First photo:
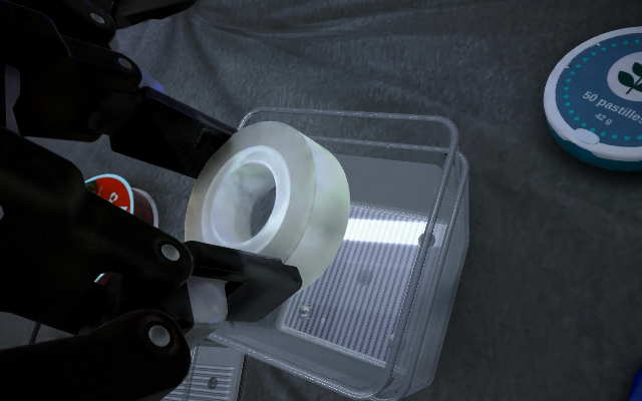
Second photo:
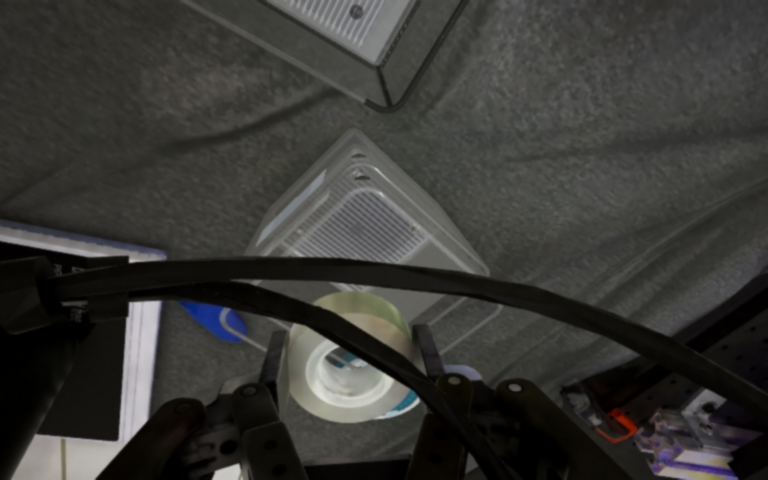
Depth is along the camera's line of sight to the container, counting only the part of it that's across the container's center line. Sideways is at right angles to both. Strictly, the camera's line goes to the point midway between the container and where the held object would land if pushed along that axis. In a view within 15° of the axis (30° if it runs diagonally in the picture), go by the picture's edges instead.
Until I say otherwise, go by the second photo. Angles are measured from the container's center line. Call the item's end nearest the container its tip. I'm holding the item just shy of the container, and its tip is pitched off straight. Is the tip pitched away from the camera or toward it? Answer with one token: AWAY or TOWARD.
AWAY
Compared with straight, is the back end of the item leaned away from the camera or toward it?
Toward the camera
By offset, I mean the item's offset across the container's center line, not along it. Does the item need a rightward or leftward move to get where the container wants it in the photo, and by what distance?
Rightward, 8 mm
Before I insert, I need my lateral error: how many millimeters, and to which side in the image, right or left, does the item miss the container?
8 mm, left
